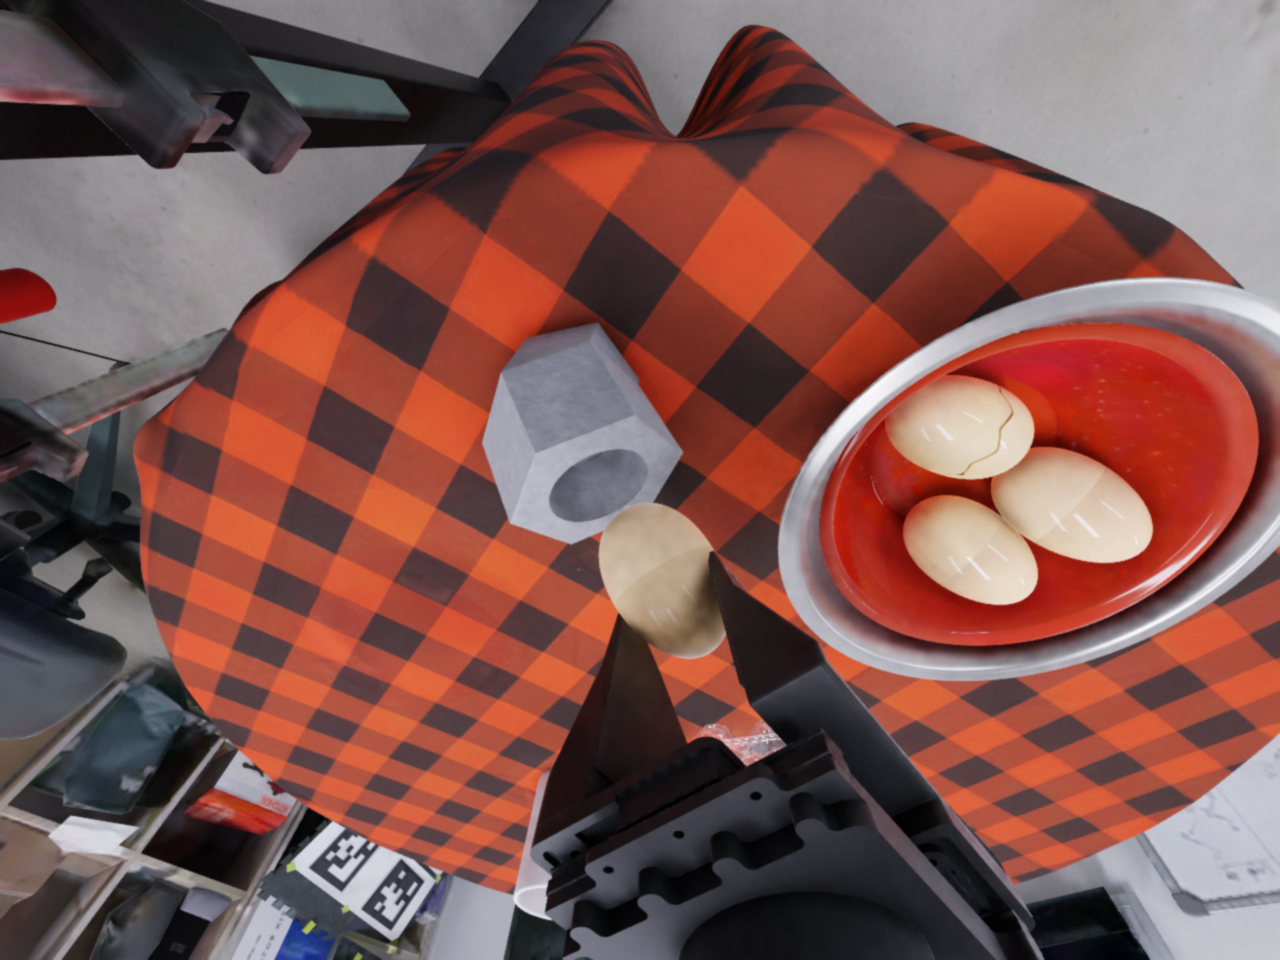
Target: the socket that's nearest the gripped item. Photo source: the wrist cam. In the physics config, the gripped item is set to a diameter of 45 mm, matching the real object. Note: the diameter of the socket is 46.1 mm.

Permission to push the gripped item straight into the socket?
No. Swing the gripped item's rear end 4.5 degrees left and 13.5 degrees closer to the camera, pivoting on its leading end. Shift the gripped item 4.2 mm left. Then push it straight in.
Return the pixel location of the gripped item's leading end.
[623, 512]
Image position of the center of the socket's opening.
[600, 487]
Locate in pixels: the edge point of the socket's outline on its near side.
[584, 458]
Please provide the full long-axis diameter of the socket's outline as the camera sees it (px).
106
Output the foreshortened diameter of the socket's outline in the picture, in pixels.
61
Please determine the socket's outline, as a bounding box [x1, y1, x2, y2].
[549, 449, 647, 521]
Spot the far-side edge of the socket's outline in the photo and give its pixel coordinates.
[613, 512]
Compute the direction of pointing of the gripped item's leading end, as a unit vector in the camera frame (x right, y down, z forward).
[-0.51, -0.79, 0.34]
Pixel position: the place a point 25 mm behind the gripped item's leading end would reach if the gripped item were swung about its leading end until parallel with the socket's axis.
[648, 560]
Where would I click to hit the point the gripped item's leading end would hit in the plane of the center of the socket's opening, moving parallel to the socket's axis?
[608, 483]
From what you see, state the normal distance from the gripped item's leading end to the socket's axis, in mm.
4.2
